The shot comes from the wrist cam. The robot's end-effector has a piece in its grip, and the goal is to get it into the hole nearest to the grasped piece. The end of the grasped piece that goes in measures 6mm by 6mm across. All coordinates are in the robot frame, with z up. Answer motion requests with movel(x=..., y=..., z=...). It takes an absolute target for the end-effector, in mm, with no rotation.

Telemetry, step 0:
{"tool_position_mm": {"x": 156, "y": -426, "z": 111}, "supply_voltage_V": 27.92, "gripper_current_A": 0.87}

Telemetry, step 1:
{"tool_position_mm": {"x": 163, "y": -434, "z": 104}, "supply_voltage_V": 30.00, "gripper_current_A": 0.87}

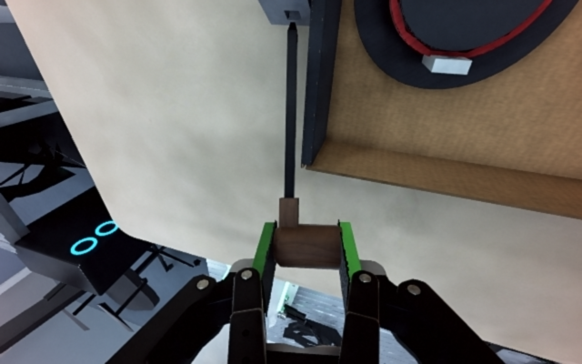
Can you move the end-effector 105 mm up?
movel(x=163, y=-434, z=209)

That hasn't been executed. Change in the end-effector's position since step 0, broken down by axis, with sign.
{"x": 7, "y": -8, "z": -7}

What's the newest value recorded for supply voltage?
30.00 V

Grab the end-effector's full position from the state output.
{"x": 163, "y": -434, "z": 104}
